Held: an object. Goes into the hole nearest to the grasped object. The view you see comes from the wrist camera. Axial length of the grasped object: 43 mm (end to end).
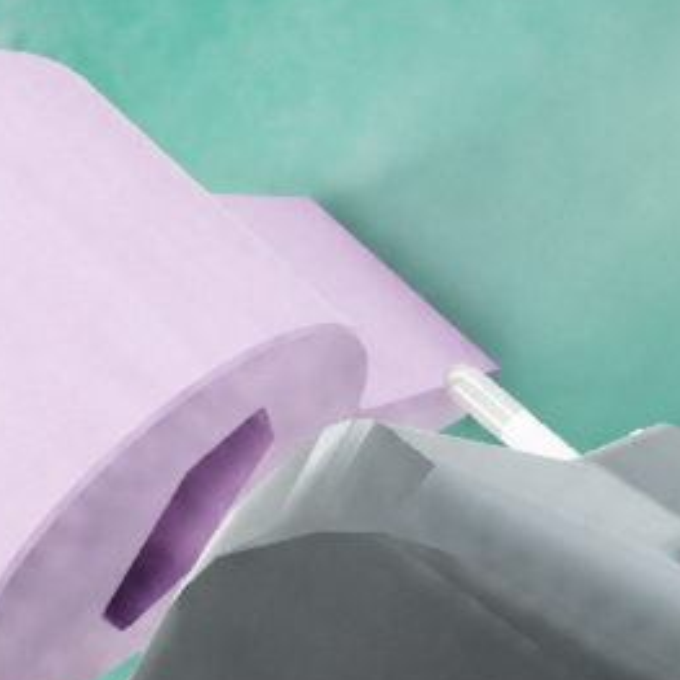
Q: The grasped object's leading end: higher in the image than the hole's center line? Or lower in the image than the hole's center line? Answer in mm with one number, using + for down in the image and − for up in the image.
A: -22.9

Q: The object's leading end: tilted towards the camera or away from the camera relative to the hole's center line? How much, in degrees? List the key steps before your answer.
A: If it were straight, the object would be seen about 76° from end-on
It's seen about 69° from end-on
Its tail end leans 76 - 69 = 7° towards the camera, so its leading end points away from the camera
Answer: 7° away

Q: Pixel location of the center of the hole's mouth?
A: (188, 526)

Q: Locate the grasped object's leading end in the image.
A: (404, 437)

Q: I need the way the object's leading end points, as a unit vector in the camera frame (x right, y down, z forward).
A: [-0.69, -0.65, 0.32]

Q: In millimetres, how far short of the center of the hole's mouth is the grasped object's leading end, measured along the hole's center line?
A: 10.9 mm

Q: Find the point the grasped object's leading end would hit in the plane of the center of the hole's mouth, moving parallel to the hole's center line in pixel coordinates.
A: (332, 369)
